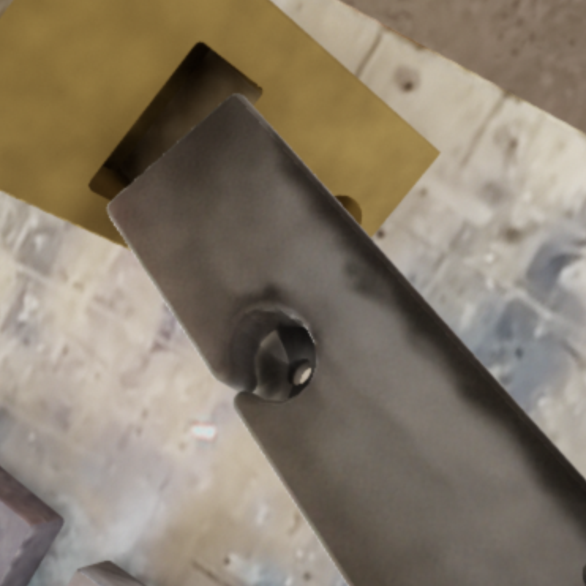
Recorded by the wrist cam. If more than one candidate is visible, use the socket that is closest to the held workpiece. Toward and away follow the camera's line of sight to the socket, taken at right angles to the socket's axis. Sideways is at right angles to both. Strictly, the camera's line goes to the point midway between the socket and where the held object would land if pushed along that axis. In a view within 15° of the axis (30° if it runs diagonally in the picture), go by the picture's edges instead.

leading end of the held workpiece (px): (192, 170)
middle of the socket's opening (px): (178, 137)
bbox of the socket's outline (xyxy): [84, 39, 265, 225]
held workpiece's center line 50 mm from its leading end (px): (297, 305)
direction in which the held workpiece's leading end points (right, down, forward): [-0.57, -0.64, 0.51]
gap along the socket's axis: 11.6 mm
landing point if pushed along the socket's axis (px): (170, 146)
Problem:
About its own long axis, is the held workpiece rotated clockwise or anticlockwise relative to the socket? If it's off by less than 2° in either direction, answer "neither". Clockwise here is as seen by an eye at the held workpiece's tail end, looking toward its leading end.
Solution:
clockwise
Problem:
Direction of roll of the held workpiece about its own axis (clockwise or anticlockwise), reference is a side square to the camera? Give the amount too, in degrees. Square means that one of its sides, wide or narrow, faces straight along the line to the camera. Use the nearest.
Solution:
anticlockwise, 8.4°
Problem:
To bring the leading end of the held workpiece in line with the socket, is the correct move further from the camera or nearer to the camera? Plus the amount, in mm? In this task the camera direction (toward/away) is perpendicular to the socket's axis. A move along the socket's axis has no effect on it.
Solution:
nearer, 0.5 mm
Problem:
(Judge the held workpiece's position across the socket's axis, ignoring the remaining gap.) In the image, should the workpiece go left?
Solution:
No
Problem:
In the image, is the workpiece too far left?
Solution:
Yes
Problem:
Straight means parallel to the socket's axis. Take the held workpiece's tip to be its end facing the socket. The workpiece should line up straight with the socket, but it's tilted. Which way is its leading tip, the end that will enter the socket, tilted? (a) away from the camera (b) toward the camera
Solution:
b
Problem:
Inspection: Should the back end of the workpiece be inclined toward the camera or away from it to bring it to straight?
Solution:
The back end should be inclined 2.3° toward the camera.
